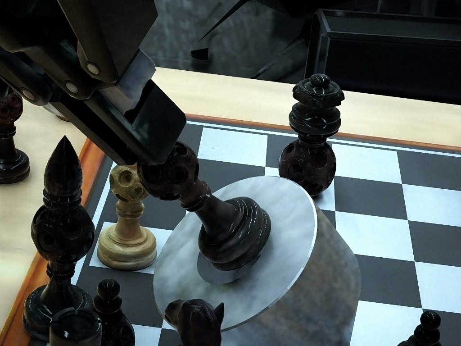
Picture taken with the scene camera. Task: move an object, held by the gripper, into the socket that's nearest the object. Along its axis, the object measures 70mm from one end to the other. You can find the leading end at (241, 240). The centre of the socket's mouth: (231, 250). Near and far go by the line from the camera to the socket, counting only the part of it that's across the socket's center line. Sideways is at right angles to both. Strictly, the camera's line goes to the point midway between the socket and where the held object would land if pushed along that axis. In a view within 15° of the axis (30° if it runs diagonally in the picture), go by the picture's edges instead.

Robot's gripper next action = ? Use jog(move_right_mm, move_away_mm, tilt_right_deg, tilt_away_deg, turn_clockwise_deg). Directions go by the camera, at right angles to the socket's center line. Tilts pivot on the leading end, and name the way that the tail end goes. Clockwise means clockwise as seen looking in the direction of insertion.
jog(-5.4, 5.7, 3, -5, 0)
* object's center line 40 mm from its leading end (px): (176, 176)
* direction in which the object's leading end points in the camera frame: [0.59, 0.61, 0.54]
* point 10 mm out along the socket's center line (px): (217, 235)
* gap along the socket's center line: 5.3 mm
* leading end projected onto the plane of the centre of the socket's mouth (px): (248, 248)
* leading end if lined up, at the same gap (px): (224, 242)
